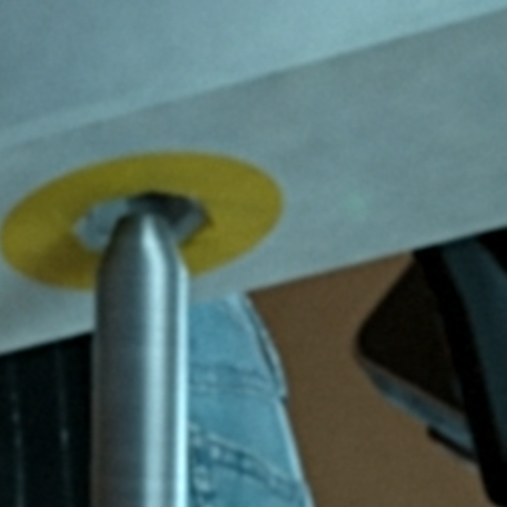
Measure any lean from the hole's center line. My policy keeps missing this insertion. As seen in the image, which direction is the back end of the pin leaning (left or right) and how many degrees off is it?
Left, 10 degrees

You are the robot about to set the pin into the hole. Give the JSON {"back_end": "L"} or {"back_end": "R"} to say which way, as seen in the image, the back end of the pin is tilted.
{"back_end": "L"}

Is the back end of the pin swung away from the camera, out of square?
Yes

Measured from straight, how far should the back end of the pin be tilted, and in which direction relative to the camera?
15°, toward the camera

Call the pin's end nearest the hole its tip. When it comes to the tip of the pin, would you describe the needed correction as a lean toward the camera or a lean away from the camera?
Away

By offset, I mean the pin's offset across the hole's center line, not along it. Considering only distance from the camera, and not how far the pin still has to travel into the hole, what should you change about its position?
Move it farther from the camera

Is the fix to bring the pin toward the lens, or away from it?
Away from the lens, 4.6 mm.
